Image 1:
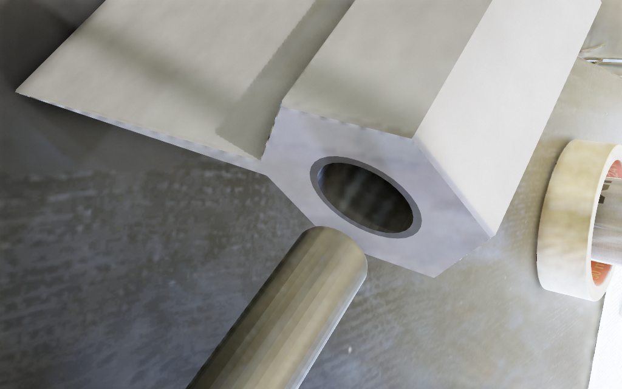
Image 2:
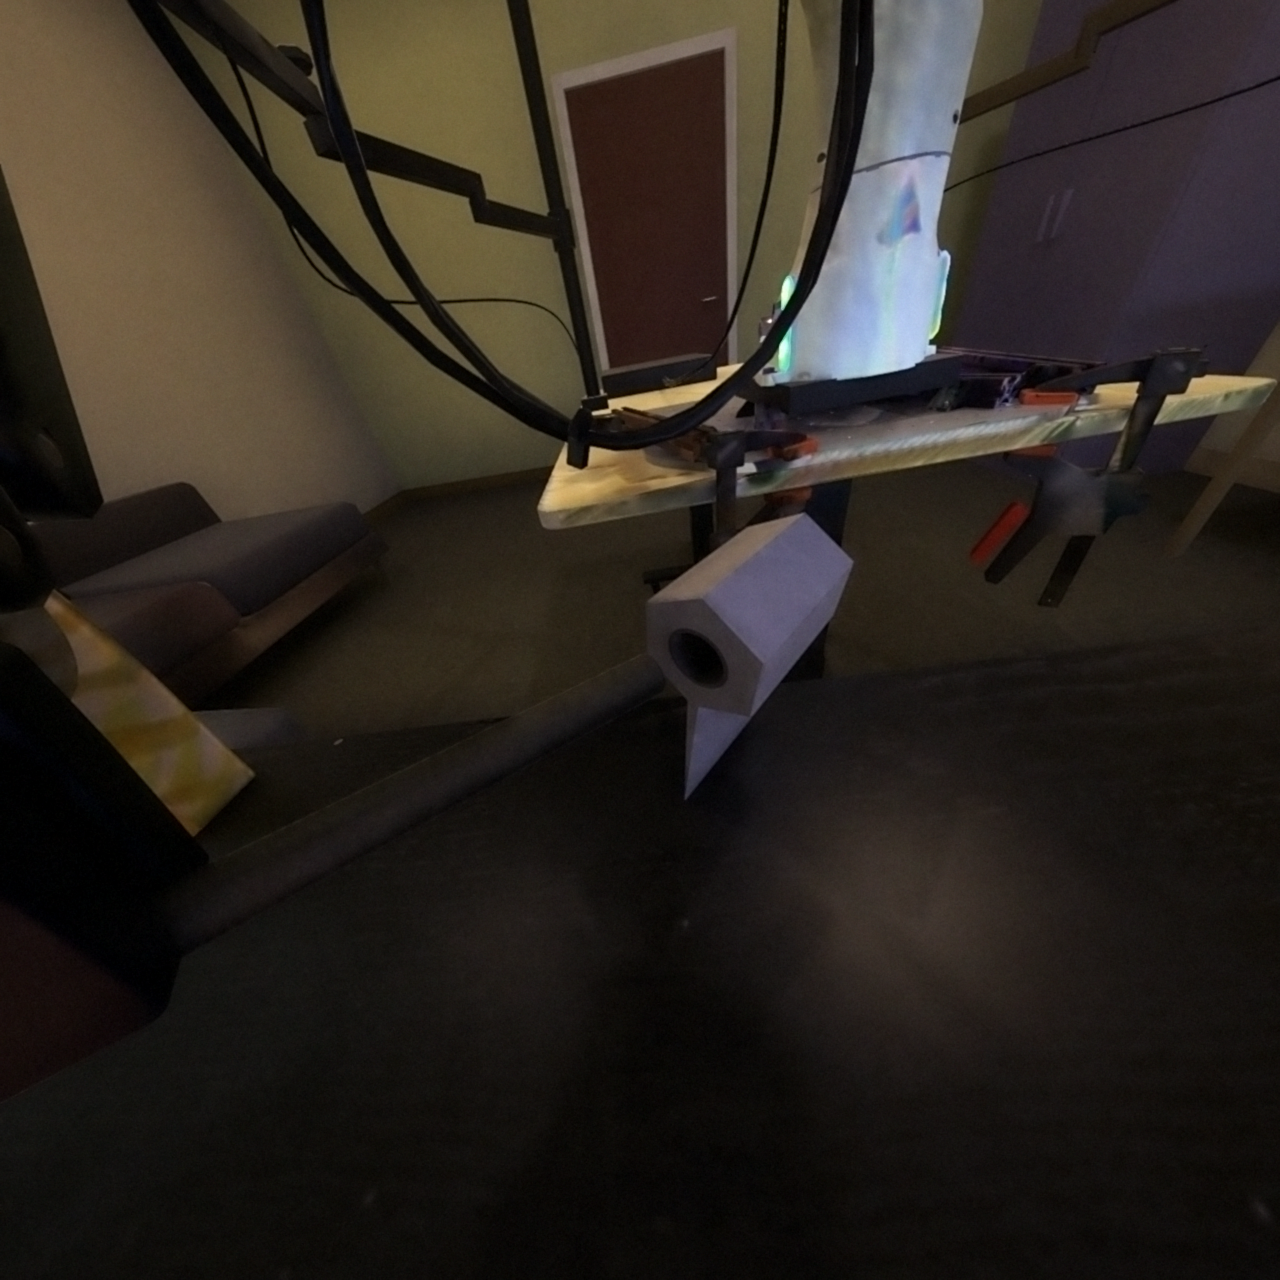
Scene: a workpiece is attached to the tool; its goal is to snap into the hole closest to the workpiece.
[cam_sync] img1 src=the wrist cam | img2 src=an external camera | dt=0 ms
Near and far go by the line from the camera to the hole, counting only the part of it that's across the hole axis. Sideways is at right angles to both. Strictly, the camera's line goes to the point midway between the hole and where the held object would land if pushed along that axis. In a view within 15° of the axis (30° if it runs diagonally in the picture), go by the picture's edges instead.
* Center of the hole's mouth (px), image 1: [364, 199]
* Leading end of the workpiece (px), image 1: [335, 252]
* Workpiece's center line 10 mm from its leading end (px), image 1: [291, 317]
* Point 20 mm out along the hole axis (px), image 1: [282, 337]
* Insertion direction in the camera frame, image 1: [0.48, -0.75, 0.45]
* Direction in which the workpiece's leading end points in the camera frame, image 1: [0.47, -0.61, 0.64]
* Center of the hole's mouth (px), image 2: [696, 659]
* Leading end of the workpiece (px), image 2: [654, 672]
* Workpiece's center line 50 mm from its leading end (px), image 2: [372, 817]
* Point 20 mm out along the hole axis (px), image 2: [632, 720]
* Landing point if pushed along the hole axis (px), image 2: [684, 645]
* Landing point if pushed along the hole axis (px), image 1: [374, 186]

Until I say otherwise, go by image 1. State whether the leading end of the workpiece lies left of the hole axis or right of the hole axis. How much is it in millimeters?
0 mm

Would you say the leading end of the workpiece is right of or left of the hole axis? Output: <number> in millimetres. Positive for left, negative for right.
0

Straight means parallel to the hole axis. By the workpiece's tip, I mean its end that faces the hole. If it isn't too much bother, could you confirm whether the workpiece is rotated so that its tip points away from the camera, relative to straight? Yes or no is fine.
Yes

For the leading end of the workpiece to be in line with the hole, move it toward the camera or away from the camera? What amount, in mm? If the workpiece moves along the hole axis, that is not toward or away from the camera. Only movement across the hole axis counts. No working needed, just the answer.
Away, 4 mm

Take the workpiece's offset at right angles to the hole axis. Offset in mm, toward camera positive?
4 mm

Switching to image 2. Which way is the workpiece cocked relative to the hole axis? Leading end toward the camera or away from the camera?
Toward

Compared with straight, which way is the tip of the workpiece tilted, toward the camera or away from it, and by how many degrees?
Toward the camera, 4°

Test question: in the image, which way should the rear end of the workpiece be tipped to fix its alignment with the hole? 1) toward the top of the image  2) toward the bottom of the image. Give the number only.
2

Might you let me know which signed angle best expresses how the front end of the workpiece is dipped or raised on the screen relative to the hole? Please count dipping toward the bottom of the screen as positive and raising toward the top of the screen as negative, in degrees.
+13°
